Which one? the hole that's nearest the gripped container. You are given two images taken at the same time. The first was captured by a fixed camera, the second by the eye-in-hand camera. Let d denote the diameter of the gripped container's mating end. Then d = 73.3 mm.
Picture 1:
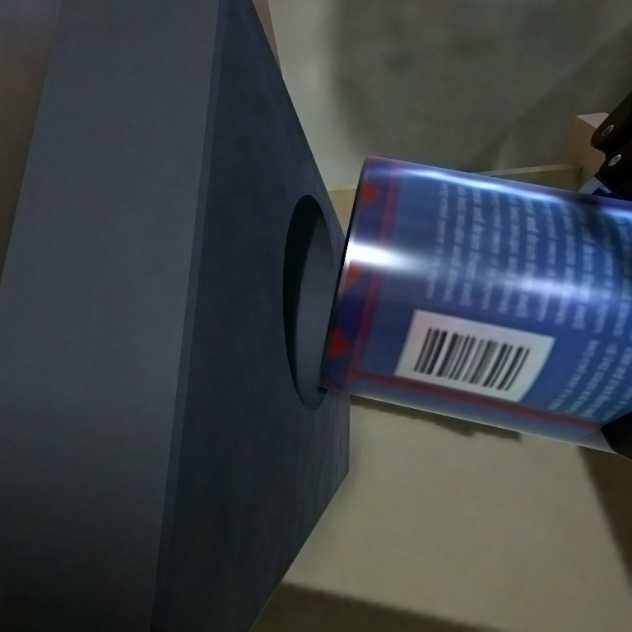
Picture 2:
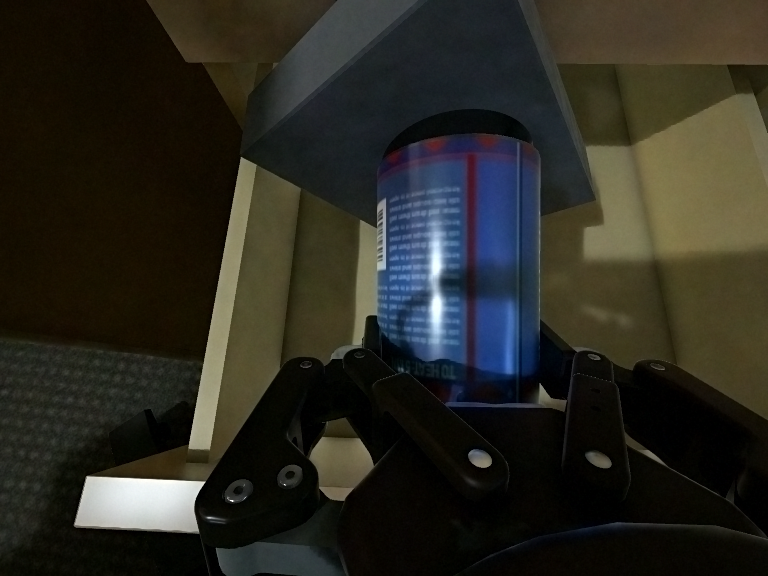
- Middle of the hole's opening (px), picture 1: (317, 303)
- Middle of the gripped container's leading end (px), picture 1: (340, 275)
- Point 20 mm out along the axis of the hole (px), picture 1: (372, 302)
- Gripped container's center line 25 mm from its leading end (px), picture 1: (416, 291)
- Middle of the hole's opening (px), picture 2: (453, 167)
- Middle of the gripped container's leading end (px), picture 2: (454, 168)
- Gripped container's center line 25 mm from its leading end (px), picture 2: (454, 221)
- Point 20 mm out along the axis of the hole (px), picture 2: (456, 201)
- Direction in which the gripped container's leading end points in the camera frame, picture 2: [0.00, -1.00, 0.00]
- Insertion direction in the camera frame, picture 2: [0.00, -0.96, 0.28]
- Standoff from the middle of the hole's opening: 11 mm
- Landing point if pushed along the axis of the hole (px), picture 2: (453, 149)
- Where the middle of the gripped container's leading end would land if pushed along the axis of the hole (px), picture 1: (309, 277)
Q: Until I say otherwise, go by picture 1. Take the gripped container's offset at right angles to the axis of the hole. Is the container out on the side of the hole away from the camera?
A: No
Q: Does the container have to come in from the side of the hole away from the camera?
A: No
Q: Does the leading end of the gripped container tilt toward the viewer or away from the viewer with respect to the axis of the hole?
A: Toward
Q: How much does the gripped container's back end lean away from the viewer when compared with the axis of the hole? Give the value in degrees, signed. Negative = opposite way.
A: +9
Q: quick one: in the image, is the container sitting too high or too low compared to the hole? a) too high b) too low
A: a
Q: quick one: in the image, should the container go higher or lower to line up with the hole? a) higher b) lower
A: b
